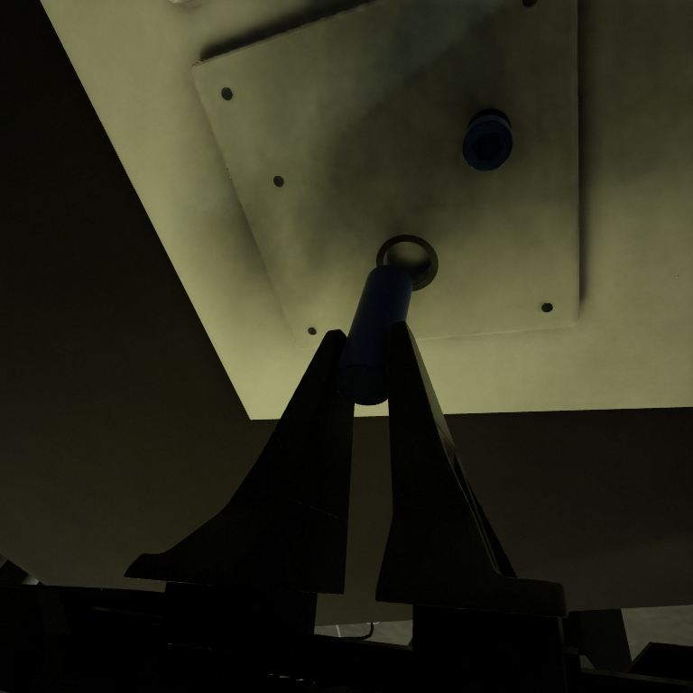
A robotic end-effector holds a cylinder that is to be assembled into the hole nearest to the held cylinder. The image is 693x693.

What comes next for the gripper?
Swing the cylinder's back end 3° left and 6° toward the camera, pivoting on its leading end. Shift the cylinder 0.35 cm right and 0.40 cm toward the camera. Then push it straight in.
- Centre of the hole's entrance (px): (406, 264)
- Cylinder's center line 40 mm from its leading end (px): (368, 363)
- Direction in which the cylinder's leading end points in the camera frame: [0.22, -0.66, 0.72]
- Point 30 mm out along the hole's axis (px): (393, 307)
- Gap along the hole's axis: 1.04 cm
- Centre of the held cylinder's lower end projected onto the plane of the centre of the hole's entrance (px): (394, 270)
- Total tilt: 6°
